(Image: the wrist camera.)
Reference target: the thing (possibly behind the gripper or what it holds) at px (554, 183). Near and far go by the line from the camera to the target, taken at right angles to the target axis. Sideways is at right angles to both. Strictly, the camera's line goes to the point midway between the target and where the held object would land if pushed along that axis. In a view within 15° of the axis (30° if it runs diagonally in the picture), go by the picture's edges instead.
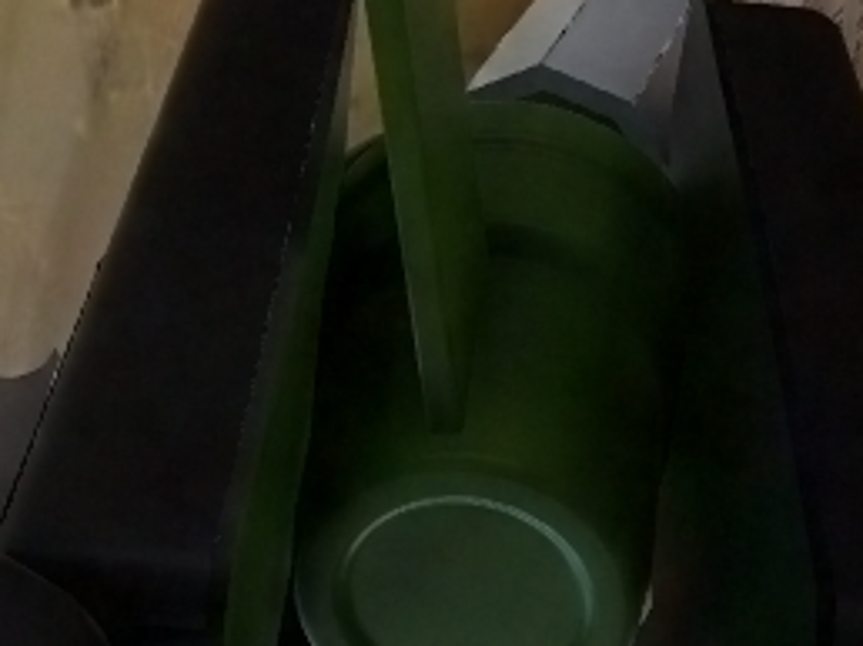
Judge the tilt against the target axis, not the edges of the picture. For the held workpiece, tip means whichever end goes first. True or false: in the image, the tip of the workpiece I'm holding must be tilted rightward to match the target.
True
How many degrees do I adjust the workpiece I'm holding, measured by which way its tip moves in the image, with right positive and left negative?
13°
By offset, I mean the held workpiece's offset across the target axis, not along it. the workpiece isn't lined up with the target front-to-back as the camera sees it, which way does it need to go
forward, toward the camera
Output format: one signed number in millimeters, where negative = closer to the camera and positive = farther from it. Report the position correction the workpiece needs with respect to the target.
-2
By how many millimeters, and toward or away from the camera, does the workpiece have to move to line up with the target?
2 mm toward the camera.
